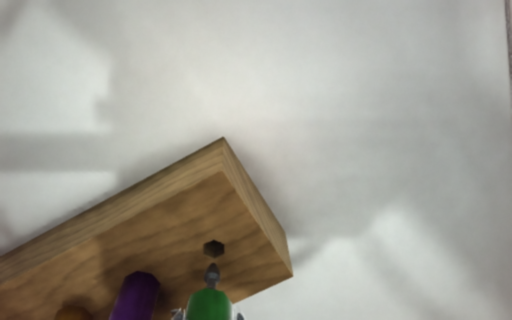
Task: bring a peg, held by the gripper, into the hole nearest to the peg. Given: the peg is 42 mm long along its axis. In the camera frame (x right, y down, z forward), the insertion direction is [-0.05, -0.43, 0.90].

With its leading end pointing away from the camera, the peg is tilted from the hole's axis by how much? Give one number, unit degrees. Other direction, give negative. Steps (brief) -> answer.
Leading end at (213, 264)
10 mm back along its center line: (211, 288)
If it were straight, that would be at (211, 288)
The difference has a component of 0.1 px toward the camera
At about 2.83 px/mm, that's 0.1 / 2.83 = 0.0 mm
Its tail end leans asin(0.0 / 10) = 0° that way
=> 0
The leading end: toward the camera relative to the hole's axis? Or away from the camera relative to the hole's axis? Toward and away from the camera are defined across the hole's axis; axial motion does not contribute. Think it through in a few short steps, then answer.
Leading end at (213, 264), hole at (213, 249)
Gap along the axis ≈ 4.1 mm
Pushed straight in, it lands at (213, 255)
Its miss has a component of 6.1 px away from the camera
Scale that way ≈ 2.68 px/mm
Offset = 6.1 / 2.68 = 2.3 mm
=> away
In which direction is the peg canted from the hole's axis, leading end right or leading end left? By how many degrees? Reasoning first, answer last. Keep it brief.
Leading end at (213, 264)
10 mm back along its center line: (211, 288)
If it were straight, that would be at (211, 288)
The difference has a component of 0.9 px left
At about 3.69 px/mm, that's 0.9 / 3.69 = 0.2 mm
Its tail end leans asin(0.2 / 10) = 1° that way, so its leading end points right
=> right, 1 deg
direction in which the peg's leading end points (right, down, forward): [-0.03, -0.43, 0.90]
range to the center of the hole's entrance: 13.0 cm
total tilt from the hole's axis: 1 deg
